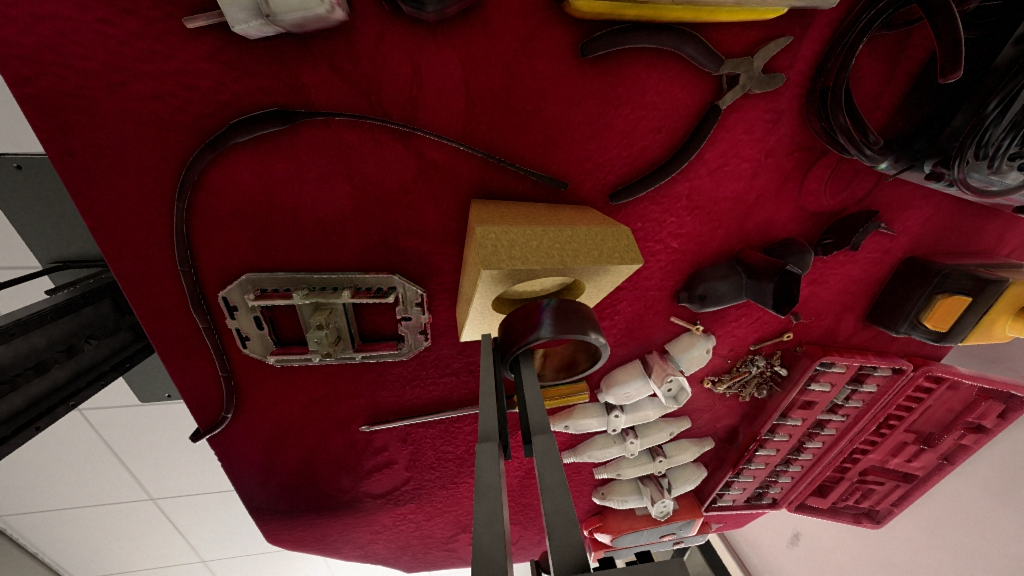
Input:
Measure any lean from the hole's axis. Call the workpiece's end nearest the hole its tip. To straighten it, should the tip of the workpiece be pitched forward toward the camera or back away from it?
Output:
The tip should be pitched forward toward the camera.
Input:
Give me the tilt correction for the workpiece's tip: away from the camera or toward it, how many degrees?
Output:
Toward the camera, 17°
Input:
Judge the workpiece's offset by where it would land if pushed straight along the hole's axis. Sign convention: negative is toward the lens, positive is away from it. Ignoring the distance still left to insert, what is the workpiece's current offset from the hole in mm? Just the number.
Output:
-4.7
